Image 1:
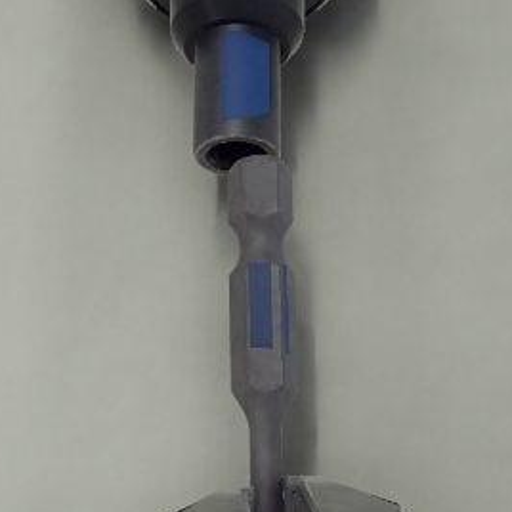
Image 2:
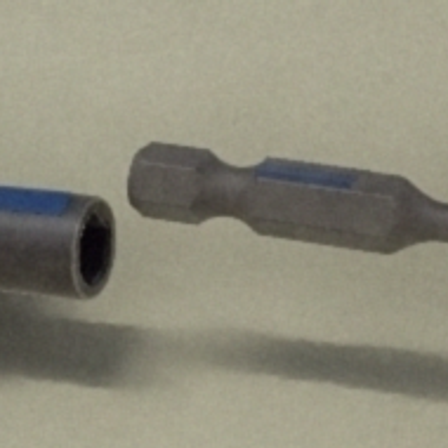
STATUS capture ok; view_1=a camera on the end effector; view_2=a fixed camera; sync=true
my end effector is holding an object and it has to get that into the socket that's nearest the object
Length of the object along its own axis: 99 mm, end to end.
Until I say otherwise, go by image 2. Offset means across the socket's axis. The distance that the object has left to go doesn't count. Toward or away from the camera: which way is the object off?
Toward the camera
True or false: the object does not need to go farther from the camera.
False
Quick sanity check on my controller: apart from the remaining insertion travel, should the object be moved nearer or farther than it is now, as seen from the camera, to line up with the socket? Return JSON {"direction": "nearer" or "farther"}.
{"direction": "farther"}
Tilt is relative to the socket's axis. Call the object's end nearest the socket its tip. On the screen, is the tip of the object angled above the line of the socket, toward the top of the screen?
Yes
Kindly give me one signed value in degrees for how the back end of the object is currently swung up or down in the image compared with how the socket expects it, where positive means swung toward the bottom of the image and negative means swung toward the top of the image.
+2.8°
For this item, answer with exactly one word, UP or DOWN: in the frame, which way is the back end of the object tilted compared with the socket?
DOWN
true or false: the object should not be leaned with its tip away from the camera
false
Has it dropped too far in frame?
No
